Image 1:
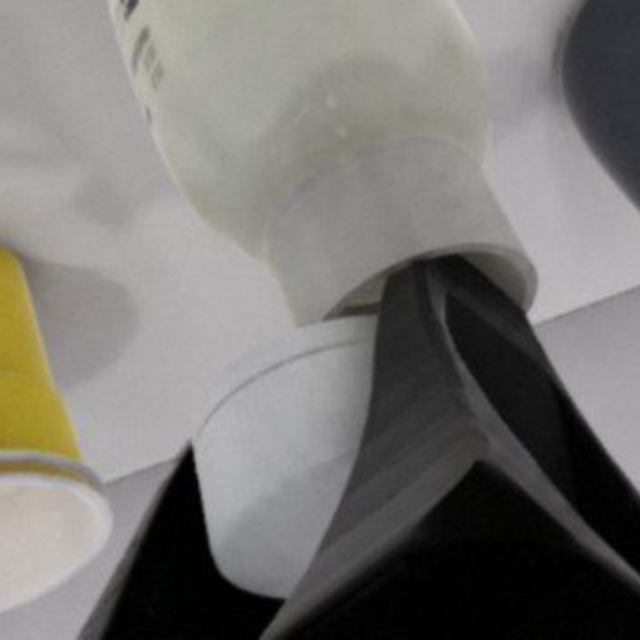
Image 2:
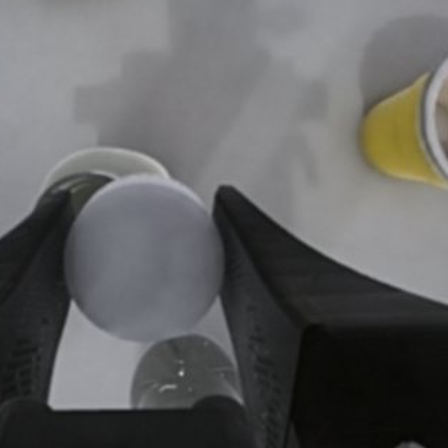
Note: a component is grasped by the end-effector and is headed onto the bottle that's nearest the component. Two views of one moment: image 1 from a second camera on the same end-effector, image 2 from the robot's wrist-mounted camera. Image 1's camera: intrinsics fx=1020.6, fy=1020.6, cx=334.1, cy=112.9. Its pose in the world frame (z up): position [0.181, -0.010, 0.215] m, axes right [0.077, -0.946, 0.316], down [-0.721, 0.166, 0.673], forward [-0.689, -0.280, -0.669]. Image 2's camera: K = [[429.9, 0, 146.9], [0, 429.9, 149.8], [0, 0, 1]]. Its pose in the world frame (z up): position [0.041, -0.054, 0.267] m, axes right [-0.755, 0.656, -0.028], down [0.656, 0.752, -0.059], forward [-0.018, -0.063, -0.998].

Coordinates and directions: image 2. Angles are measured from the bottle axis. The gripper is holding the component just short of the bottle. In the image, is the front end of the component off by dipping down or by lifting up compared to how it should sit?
up
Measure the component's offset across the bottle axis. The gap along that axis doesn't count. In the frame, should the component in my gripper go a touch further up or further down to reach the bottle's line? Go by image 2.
up
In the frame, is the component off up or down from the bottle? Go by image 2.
down
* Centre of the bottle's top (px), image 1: (425,324)
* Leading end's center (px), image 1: (333,407)
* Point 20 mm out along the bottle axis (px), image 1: (486,458)
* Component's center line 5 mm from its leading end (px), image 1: (342,439)
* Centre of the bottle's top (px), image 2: (87,231)
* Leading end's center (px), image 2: (145,244)
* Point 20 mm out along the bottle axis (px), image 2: (73,242)
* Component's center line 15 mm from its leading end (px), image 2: (144,261)
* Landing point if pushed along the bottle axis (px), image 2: (145,242)
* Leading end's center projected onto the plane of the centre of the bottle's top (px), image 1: (327,389)
